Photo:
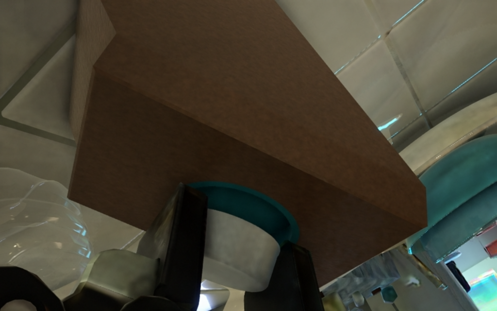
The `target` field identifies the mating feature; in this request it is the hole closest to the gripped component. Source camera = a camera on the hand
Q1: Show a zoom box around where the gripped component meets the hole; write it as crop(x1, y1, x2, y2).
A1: crop(110, 71, 350, 311)
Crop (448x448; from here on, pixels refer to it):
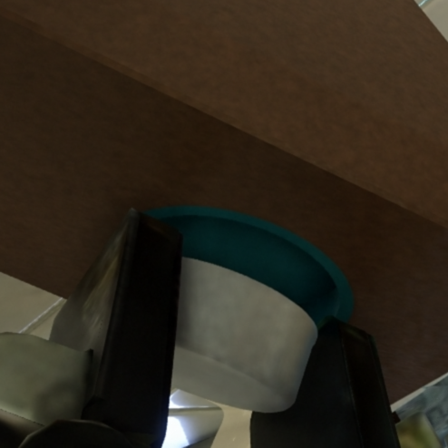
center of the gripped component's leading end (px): x=222, y=301
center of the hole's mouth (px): x=229, y=283
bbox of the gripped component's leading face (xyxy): [128, 253, 318, 344]
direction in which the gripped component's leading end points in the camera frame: [0.32, -0.82, 0.47]
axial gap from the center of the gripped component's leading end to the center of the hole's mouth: 4.9 mm
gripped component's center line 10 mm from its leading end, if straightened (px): x=203, y=366
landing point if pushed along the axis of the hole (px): x=230, y=272

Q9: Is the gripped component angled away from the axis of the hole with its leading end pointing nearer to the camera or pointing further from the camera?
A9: nearer

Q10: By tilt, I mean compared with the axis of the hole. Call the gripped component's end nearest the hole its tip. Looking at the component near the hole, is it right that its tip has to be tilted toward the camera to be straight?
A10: No

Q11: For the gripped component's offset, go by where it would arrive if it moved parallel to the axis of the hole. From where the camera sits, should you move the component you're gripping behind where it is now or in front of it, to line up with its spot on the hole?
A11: Behind

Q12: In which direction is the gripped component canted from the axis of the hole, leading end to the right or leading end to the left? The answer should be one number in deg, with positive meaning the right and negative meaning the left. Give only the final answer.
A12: 4
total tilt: 12°
